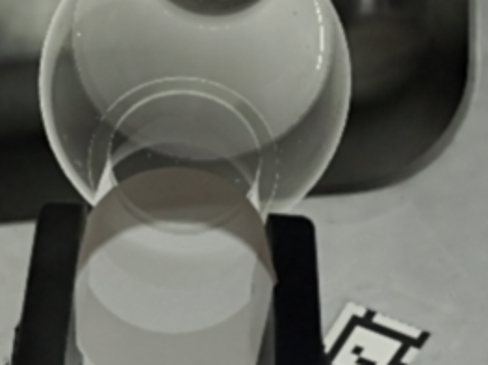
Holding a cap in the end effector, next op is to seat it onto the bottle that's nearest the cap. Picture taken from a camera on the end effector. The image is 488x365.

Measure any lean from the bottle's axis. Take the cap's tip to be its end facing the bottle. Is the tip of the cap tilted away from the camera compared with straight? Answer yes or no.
yes
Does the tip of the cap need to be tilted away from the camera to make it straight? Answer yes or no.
no
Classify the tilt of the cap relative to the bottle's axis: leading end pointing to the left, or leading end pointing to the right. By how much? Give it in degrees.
4° left
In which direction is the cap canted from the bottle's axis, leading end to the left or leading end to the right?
Left
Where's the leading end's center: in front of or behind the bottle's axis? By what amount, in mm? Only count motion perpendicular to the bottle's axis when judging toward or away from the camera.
5.8 mm behind
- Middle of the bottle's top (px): [182, 171]
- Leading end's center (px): [174, 254]
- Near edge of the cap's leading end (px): [186, 167]
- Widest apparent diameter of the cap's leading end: 189 px
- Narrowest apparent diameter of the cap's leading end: 165 px
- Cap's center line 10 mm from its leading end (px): [174, 288]
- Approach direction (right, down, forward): [0.08, -0.57, 0.82]
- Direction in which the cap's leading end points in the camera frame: [0.00, -0.53, 0.85]
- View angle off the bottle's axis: 25°
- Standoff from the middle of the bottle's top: 18.4 mm
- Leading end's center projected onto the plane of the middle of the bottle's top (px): [181, 201]
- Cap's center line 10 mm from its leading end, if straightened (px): [169, 290]
